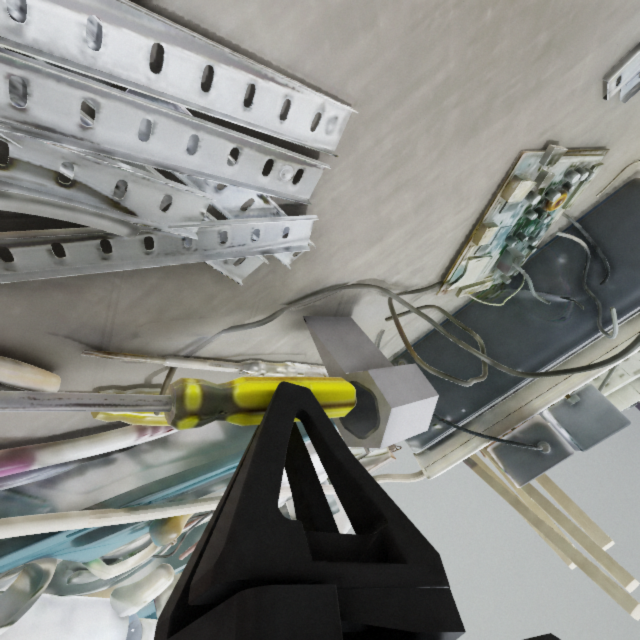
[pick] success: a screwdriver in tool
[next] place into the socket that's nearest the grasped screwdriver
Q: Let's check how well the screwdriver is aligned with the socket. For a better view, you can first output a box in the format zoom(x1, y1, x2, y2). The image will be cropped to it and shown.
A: zoom(200, 340, 430, 570)
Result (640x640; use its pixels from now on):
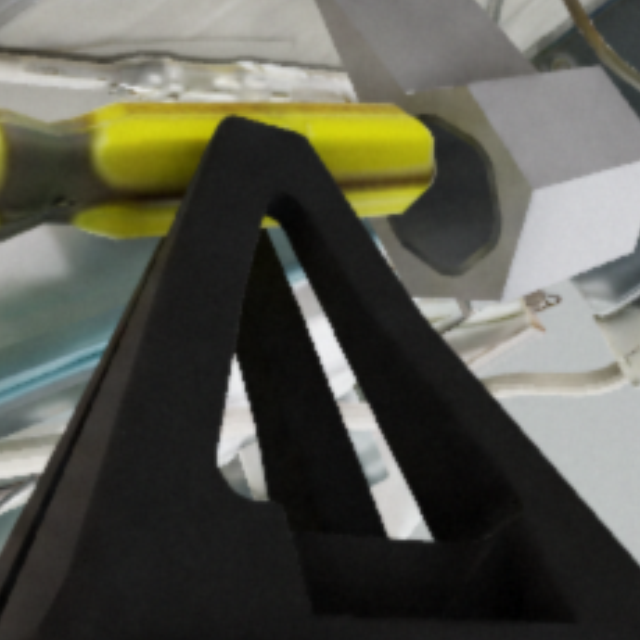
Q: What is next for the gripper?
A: Swing the screwdriver's tail end 8 degrees down in the image and 4 degrees towards the camera, pivoting on its leading end. Move the screwdriver 6.9 mm down in the image. Then slide it straight in.
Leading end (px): [416, 158]
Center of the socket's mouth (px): [437, 193]
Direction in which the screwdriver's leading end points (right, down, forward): [0.79, 0.12, 0.61]
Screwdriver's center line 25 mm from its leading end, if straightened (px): [315, 179]
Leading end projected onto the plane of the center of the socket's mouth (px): [428, 156]
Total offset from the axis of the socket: 6.9 mm
